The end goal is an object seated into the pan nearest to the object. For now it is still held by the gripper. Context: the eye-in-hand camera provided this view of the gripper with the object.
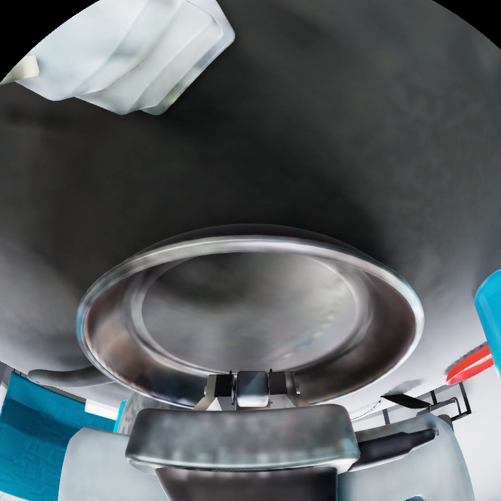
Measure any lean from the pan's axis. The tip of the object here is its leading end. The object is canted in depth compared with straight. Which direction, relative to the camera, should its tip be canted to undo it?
Toward the camera
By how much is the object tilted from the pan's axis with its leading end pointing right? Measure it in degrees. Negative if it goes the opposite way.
1
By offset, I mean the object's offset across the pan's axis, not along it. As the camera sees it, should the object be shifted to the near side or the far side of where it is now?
the far side
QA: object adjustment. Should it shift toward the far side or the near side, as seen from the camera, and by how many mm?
Far side, 19 mm
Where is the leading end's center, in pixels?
(252, 375)
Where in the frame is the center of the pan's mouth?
(250, 380)
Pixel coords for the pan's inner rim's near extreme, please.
(247, 251)
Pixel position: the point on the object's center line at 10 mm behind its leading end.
(252, 390)
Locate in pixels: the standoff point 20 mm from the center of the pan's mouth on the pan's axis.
(251, 407)
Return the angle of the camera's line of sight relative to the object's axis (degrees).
61
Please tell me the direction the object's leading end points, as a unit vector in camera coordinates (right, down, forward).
[-0.05, -0.68, 0.73]
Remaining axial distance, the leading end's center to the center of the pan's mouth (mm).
4 mm
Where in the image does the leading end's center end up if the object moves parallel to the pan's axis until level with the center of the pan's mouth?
(252, 370)
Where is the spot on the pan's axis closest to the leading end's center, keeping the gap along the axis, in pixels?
(250, 385)
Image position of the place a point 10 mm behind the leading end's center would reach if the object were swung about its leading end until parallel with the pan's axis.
(252, 391)
